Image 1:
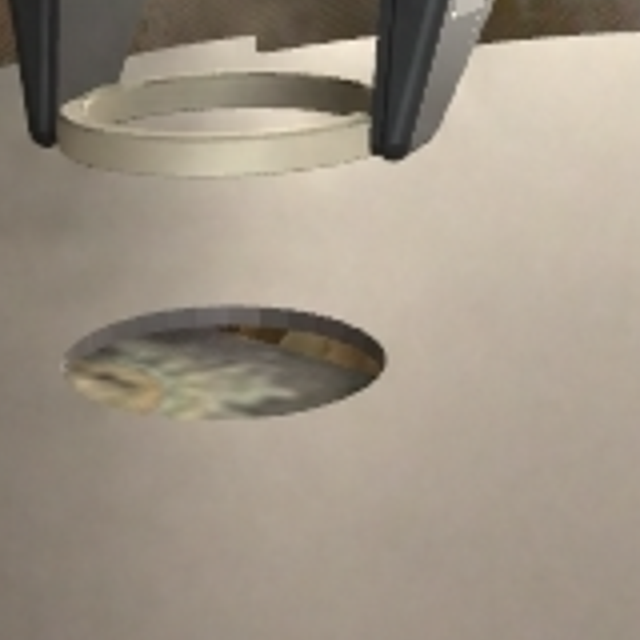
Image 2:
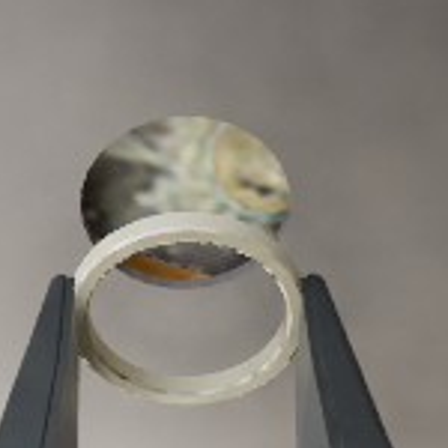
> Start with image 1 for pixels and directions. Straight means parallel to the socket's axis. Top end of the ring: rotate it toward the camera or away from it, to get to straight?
Toward
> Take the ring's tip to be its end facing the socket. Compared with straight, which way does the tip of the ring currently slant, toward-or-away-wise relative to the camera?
Toward the camera
